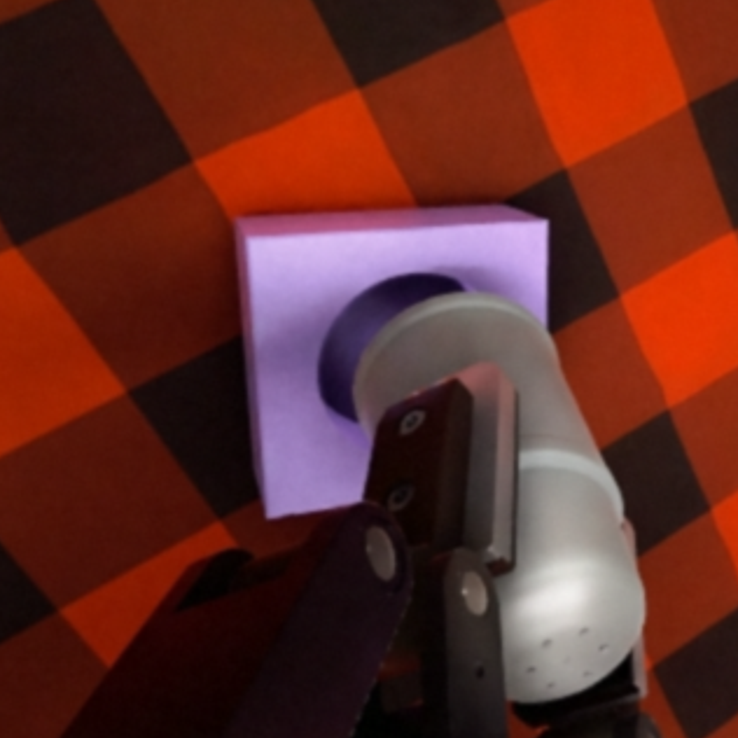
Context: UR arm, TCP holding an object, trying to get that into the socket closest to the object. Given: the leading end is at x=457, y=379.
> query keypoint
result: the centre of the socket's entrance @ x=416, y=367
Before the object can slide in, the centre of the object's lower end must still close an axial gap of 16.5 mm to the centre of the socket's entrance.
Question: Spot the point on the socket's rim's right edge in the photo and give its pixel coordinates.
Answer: x=508, y=356
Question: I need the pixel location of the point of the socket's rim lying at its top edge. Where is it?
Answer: x=413, y=272
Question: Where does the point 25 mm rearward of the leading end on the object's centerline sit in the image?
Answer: x=486, y=453
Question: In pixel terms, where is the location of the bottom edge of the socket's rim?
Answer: x=420, y=458
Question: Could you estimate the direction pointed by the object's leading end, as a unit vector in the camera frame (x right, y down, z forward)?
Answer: [-0.29, -0.49, 0.82]
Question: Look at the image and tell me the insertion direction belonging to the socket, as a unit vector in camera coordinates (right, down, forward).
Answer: [-0.39, -0.23, 0.89]
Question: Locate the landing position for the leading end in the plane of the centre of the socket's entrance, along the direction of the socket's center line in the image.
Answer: x=434, y=357
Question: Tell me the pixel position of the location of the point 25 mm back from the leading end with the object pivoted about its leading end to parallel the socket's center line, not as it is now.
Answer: x=498, y=420
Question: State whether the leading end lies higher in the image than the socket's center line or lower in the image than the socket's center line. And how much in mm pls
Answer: 2 mm higher
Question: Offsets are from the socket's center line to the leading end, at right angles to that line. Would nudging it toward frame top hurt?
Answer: Yes
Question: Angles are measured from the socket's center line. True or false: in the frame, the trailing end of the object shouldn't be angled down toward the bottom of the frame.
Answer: True
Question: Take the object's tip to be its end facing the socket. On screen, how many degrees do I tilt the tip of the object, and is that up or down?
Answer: 15.5°, down
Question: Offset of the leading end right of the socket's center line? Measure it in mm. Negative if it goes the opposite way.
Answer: 4
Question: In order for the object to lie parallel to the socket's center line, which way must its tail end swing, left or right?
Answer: right
